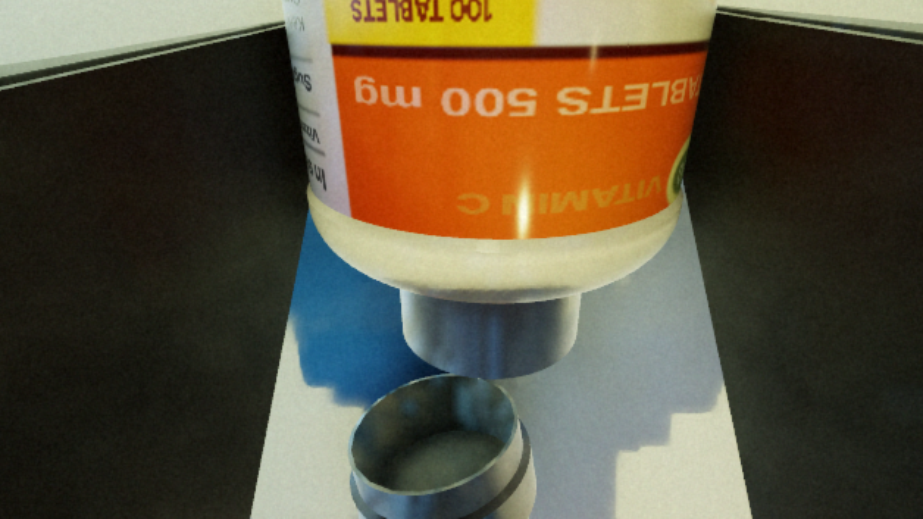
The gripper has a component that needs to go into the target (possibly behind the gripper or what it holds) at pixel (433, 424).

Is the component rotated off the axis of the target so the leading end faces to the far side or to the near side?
far side
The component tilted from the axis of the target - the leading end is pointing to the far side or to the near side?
far side
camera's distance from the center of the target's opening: 10.8 cm
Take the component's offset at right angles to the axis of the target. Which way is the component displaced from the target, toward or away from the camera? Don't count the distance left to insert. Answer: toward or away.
toward
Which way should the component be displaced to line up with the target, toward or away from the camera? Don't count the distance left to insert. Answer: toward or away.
away
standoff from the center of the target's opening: 24.2 mm
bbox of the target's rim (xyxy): [351, 375, 514, 491]
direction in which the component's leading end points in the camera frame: [0.00, 0.90, 0.44]
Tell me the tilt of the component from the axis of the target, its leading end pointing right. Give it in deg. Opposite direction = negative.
-8.7
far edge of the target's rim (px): (428, 378)
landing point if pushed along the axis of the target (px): (507, 425)
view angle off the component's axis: 55.9 degrees
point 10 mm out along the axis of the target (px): (423, 385)
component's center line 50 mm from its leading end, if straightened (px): (437, 30)
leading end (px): (489, 321)
